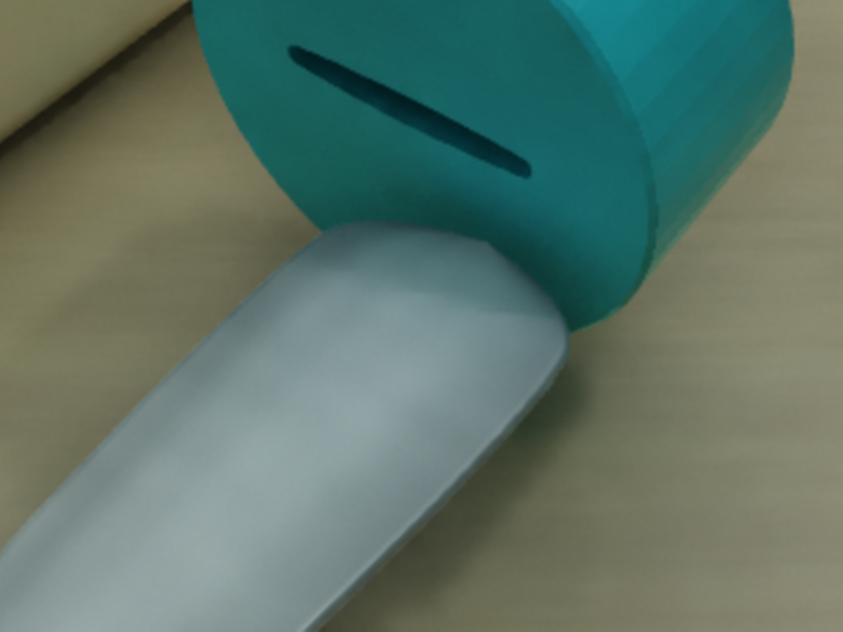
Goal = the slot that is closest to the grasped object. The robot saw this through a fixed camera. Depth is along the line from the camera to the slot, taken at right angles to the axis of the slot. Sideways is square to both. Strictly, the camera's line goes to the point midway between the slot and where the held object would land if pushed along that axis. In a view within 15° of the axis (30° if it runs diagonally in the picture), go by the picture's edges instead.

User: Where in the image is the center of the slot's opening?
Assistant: (405, 110)
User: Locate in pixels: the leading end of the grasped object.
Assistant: (487, 250)
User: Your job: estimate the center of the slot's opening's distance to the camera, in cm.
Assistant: 14.7 cm
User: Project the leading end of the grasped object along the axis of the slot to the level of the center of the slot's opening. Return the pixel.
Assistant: (502, 234)
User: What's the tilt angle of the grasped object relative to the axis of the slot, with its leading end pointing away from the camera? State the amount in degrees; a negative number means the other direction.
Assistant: 4
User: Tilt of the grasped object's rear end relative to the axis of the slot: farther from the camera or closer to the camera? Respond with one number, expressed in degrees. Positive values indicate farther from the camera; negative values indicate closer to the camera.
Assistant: -4
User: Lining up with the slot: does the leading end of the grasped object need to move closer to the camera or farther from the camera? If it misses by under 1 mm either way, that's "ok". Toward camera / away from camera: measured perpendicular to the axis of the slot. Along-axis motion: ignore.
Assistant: Closer
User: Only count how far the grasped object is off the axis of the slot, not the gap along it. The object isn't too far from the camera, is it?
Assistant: Yes, it is.
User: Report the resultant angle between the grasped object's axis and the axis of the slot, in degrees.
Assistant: 4°
